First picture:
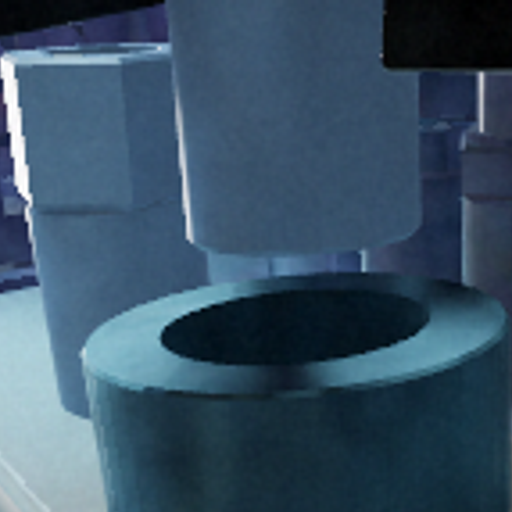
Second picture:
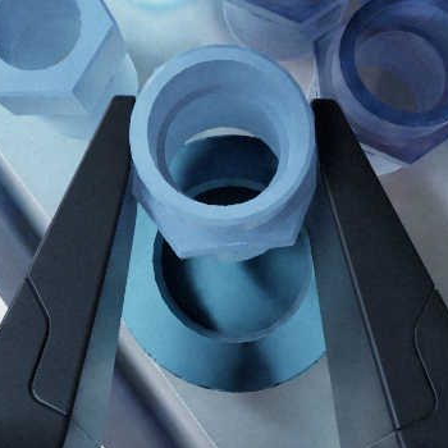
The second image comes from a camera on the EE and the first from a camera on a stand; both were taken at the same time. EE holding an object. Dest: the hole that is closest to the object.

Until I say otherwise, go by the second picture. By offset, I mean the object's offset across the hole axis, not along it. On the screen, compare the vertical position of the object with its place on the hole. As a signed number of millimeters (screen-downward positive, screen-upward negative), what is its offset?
-15 mm

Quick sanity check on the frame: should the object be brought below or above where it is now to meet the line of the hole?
Below

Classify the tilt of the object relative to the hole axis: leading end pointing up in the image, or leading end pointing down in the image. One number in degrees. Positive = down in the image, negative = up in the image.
2.3

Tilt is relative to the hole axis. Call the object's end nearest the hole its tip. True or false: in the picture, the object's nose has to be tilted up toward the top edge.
True

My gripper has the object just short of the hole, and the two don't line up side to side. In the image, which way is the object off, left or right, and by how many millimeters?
Left, 1 mm
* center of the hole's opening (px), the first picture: (294, 323)
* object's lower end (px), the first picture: (304, 235)
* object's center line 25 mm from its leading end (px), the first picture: (293, 33)
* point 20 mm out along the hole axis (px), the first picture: (280, 158)
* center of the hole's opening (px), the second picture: (231, 258)
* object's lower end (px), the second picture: (225, 185)
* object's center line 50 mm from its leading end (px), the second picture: (221, 138)
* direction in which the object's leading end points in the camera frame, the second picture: [0.10, 0.30, 0.95]
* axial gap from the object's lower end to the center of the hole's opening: 8 mm
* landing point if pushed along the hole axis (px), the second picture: (226, 189)
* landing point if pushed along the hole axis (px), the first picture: (309, 293)

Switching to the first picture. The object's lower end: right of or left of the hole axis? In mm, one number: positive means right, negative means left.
2

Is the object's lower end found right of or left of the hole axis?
right
